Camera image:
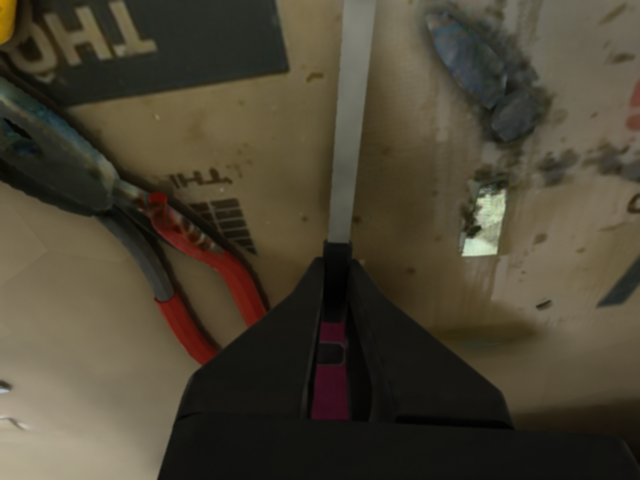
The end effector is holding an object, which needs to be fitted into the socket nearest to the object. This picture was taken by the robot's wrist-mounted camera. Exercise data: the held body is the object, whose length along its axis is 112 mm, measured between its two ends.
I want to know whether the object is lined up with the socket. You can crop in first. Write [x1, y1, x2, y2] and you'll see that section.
[250, 280, 400, 430]
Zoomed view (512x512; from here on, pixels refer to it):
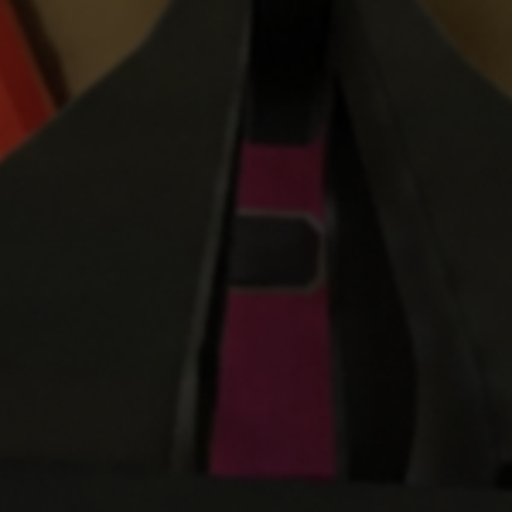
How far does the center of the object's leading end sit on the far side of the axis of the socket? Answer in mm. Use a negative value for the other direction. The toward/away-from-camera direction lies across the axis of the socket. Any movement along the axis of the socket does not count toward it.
2.1
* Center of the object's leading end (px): (277, 132)
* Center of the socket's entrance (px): (267, 250)
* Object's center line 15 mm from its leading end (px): (286, 38)
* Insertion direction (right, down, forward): [-0.03, 0.76, 0.64]
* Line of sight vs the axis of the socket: 34°
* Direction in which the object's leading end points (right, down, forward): [-0.04, 0.76, 0.65]
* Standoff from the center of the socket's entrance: 19.0 mm
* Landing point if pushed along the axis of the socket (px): (270, 235)
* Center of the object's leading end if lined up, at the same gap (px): (274, 147)
